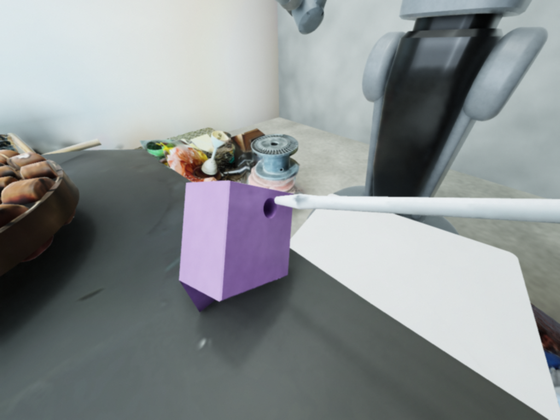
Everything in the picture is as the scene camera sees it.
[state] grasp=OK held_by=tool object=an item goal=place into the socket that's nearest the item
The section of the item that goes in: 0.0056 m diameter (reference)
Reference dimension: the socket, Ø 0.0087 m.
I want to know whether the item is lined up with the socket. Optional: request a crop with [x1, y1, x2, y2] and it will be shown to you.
[250, 130, 360, 240]
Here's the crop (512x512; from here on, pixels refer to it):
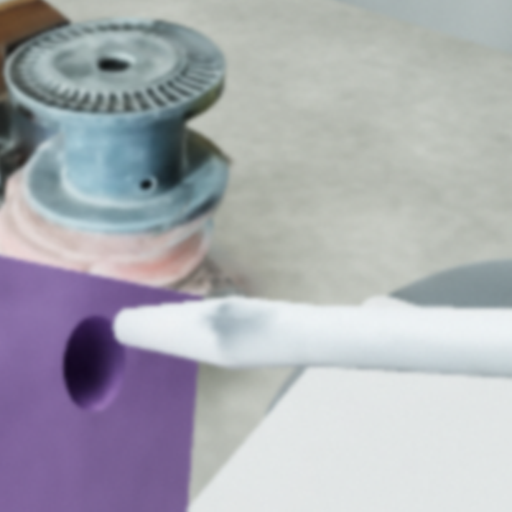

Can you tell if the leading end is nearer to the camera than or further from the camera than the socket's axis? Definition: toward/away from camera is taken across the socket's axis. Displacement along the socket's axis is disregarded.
Nearer

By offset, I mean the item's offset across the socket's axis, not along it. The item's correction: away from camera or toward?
Away from the camera.

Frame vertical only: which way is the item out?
Toward the top

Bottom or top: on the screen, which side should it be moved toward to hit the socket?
bottom

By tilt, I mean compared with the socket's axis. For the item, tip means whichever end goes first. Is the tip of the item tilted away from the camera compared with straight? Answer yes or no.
yes

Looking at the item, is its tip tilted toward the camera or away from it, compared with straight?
away
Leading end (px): x=125, y=327
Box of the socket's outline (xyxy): [63, 315, 125, 411]
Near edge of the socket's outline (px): x=63, y=363
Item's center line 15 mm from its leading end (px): x=274, y=331
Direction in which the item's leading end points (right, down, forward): [-0.76, -0.05, 0.65]
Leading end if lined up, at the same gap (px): x=132, y=366
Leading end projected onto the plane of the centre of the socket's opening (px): x=88, y=325
